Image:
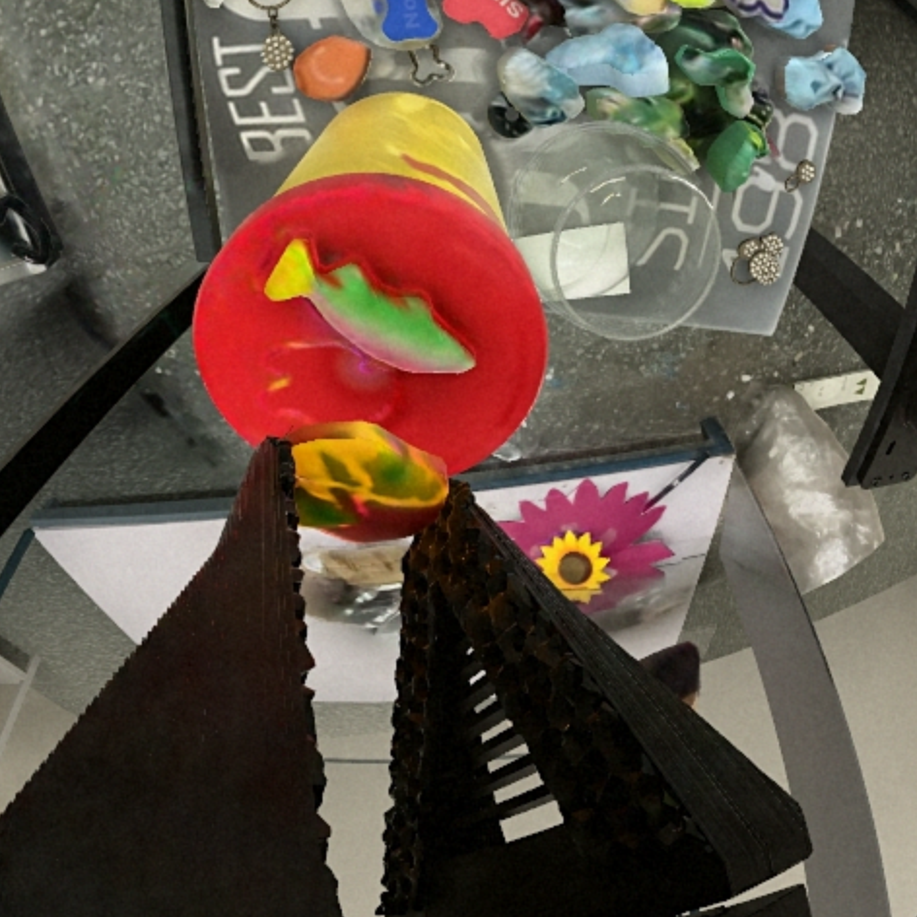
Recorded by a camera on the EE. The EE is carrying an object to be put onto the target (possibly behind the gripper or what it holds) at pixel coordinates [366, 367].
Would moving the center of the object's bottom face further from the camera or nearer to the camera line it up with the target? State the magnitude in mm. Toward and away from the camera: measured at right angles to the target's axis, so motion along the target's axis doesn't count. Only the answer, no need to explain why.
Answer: Further, 7.7 mm
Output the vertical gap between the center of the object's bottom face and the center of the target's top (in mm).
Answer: 43.9 mm
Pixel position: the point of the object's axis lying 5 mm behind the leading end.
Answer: (353, 499)
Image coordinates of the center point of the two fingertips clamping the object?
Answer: (352, 486)
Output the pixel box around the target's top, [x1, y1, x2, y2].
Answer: [192, 192, 546, 491]
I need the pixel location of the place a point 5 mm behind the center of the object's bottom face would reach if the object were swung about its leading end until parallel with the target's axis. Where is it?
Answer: (351, 498)
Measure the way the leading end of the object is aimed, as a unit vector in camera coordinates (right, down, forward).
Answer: [0.05, -0.63, 0.78]
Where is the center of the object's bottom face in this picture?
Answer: (354, 477)
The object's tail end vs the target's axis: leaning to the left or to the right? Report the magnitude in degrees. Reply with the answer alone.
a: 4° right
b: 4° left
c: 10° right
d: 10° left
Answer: a
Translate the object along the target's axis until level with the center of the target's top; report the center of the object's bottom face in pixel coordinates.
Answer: (373, 340)
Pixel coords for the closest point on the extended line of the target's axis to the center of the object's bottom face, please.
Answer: (345, 505)
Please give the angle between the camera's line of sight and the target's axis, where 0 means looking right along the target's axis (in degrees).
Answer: 35°
